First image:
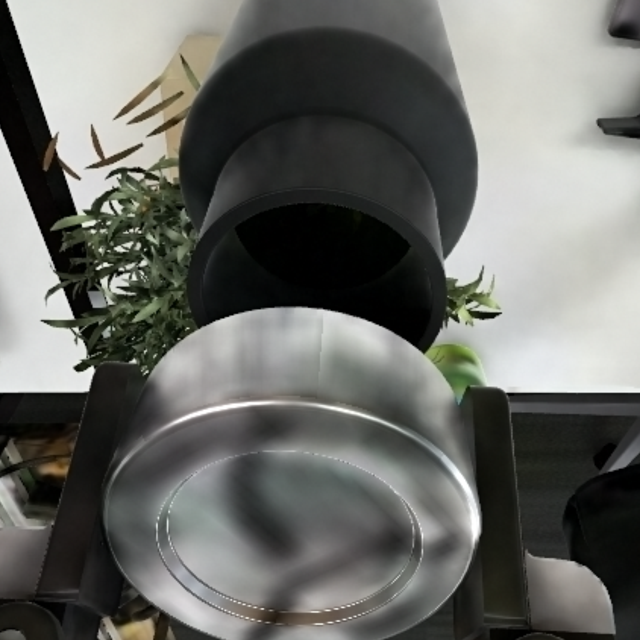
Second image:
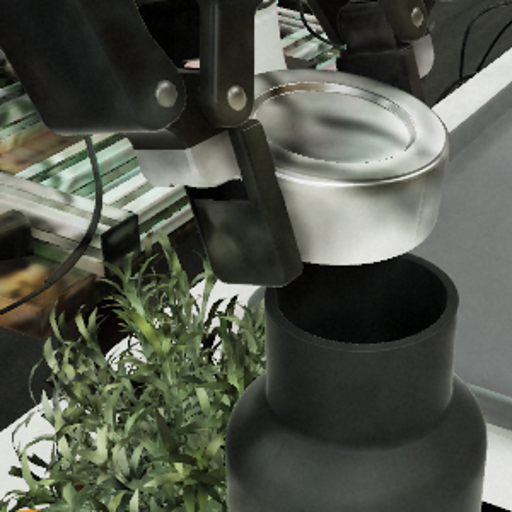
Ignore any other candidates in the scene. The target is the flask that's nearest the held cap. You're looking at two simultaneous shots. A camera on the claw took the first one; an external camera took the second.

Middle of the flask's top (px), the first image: x=316, y=305
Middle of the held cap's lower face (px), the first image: x=300, y=443
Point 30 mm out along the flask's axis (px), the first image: x=304, y=425
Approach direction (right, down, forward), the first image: [0.03, -0.66, 0.75]
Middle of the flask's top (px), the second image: x=363, y=293
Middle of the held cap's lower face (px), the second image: x=324, y=199
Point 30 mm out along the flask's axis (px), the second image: x=366, y=190
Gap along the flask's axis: 23 mm
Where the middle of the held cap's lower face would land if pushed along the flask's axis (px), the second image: x=323, y=276
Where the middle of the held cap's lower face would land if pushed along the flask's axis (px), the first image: x=309, y=355
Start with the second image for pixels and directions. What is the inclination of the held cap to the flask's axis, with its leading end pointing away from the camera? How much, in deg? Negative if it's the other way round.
+4.2
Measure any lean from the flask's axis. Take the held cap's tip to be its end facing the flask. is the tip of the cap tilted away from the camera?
yes
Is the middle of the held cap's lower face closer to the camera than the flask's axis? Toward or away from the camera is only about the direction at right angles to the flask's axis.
No
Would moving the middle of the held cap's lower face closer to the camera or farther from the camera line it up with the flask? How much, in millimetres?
Closer, 8 mm
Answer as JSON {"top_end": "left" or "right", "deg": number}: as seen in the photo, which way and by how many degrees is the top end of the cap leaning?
{"top_end": "right", "deg": 5.8}
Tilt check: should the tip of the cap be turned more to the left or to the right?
right
